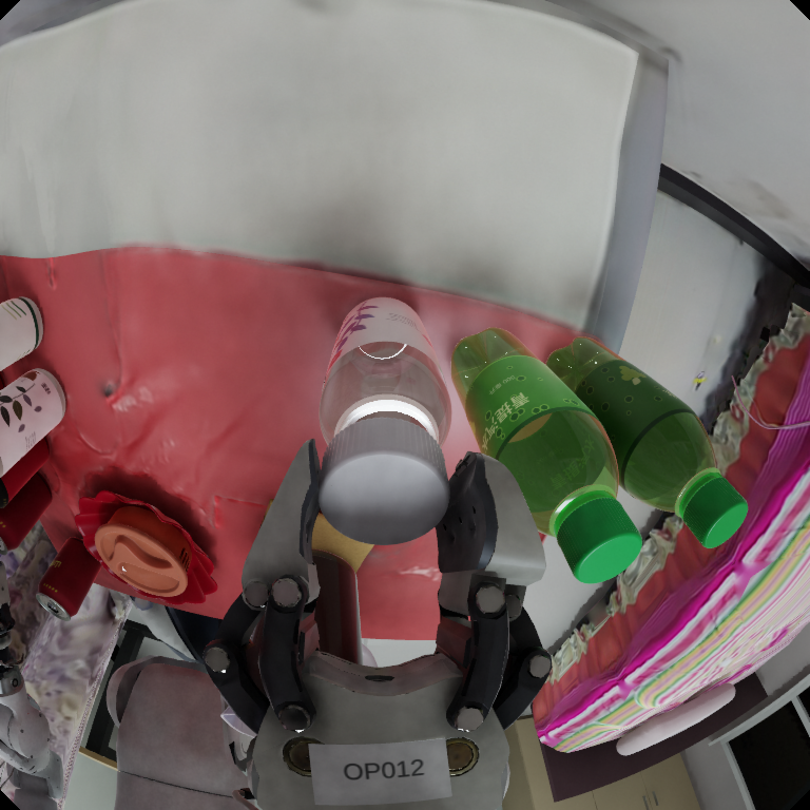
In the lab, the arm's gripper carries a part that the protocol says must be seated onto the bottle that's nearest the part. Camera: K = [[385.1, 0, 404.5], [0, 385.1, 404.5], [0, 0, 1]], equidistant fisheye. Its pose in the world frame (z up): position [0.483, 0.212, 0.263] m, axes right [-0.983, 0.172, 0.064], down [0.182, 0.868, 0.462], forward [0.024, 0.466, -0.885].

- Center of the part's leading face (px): (383, 469)
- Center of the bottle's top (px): (387, 450)
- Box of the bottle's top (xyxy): [335, 404, 438, 490]
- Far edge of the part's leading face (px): (385, 512)
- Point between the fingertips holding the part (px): (386, 438)
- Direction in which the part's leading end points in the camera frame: [-0.05, -0.48, 0.87]
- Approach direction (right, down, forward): [-0.06, -0.46, 0.88]
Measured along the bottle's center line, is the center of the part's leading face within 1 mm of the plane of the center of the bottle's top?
No
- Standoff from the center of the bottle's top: 21.7 mm
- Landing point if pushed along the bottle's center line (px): (382, 435)
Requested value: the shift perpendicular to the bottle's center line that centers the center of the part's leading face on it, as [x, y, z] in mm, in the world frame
[-0.3, 7.2, 0.0]
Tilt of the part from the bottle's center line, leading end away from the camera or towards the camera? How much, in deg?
Towards, 1 deg
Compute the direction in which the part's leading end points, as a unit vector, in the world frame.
[-0.02, -0.02, -1.00]
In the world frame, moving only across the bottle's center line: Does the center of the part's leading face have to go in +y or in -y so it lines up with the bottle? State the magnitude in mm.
+y, 7.2 mm
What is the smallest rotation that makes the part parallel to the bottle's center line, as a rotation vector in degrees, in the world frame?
[1, -1, 0]
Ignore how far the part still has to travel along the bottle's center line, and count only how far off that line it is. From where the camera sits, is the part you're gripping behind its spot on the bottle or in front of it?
In front
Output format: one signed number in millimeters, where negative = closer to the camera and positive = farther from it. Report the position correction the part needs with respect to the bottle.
7.0
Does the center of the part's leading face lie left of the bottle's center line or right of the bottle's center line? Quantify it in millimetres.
Left, 1.5 mm
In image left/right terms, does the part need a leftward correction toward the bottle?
No
